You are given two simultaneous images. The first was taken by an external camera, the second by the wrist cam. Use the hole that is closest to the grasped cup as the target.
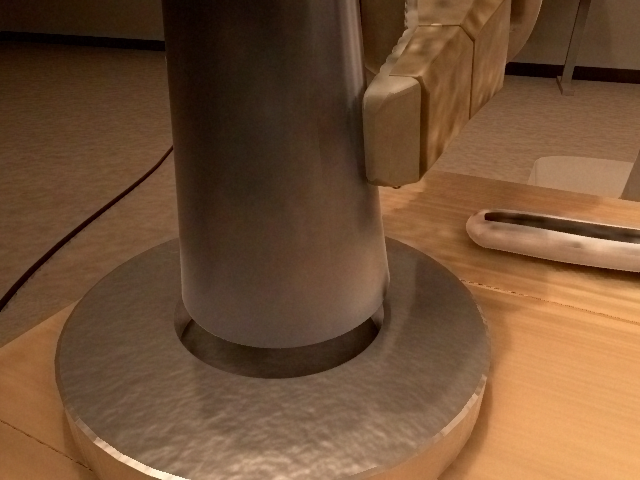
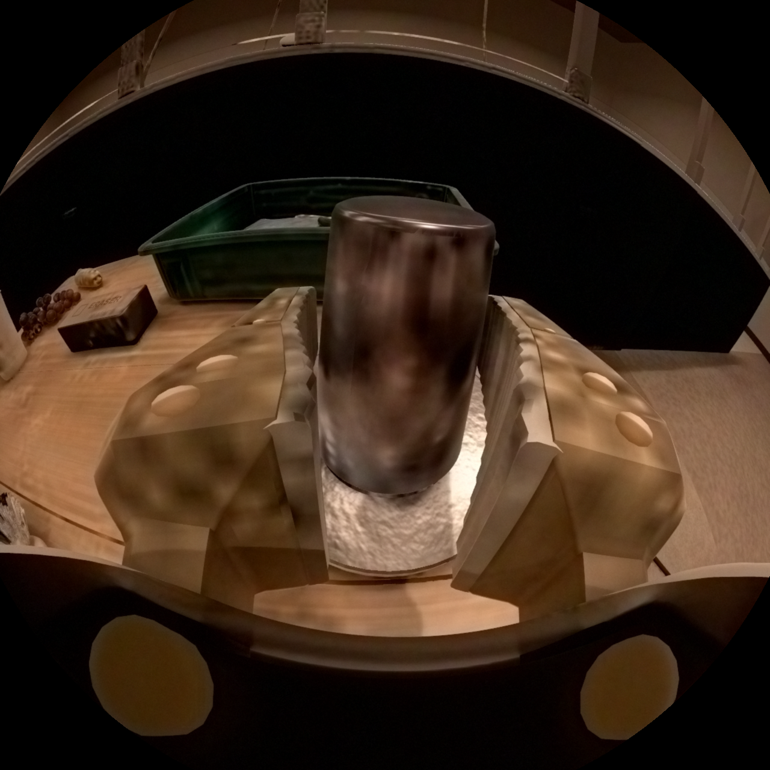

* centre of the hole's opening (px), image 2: x=388, y=431
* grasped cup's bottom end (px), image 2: x=388, y=427
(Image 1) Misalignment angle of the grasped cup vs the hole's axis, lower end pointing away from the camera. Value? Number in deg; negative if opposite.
4
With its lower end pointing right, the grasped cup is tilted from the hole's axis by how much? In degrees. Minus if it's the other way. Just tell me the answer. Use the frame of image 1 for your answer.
3
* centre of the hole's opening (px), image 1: x=280, y=304
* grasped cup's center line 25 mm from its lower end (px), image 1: x=281, y=216
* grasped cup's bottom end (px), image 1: x=286, y=275
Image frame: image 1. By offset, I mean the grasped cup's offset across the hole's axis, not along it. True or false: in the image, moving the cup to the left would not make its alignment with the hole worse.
True
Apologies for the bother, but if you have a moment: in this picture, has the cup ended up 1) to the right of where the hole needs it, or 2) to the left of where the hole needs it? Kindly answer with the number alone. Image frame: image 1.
1
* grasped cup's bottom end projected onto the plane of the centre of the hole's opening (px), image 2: x=387, y=437
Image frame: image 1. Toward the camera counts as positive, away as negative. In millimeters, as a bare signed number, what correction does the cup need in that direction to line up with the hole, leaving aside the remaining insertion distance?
3.4
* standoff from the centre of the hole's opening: 10.3 mm
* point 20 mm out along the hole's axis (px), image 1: x=279, y=257
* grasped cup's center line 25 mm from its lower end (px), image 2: x=393, y=392
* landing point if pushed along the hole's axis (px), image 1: x=286, y=299
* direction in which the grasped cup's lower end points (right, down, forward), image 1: [0.03, 0.85, 0.53]
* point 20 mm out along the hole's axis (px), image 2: x=390, y=409
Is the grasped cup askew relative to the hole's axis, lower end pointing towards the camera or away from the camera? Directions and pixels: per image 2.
towards
